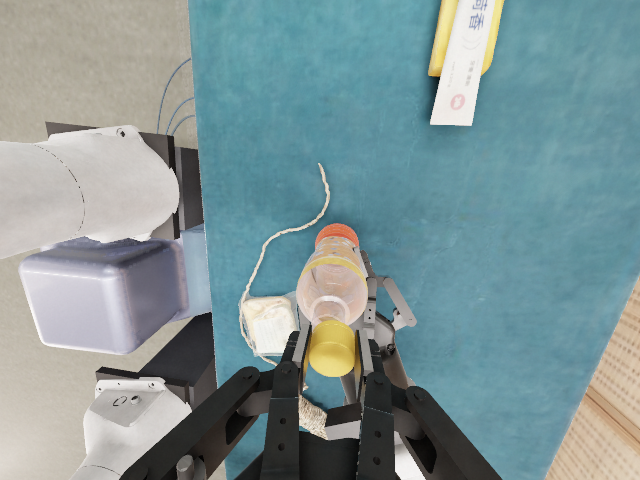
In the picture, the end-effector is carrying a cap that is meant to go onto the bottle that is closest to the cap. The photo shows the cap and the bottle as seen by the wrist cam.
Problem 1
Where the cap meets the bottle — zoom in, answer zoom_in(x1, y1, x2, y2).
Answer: zoom_in(270, 300, 370, 400)
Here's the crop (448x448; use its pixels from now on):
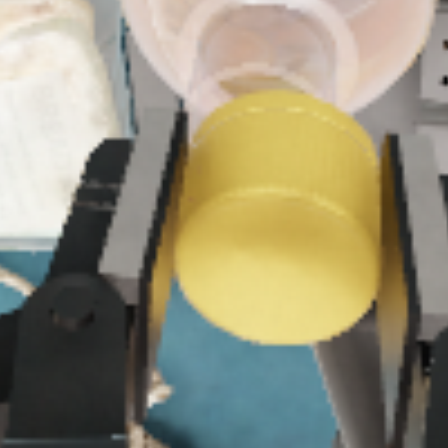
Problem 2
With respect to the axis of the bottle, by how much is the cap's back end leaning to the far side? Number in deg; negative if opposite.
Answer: 5.1
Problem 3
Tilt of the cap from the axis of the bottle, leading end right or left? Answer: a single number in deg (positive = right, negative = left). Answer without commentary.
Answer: 0.2
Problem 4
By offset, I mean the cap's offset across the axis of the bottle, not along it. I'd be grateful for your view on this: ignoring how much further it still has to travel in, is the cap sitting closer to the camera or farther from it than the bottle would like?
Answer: farther
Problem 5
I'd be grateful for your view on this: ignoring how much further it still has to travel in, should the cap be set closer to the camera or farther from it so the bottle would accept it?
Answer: closer
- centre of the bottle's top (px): [258, 133]
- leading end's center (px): [282, 168]
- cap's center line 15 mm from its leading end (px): [277, 244]
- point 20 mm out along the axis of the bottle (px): [250, 221]
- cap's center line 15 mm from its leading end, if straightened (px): [278, 237]
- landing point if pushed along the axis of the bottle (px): [283, 156]
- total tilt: 5.1°
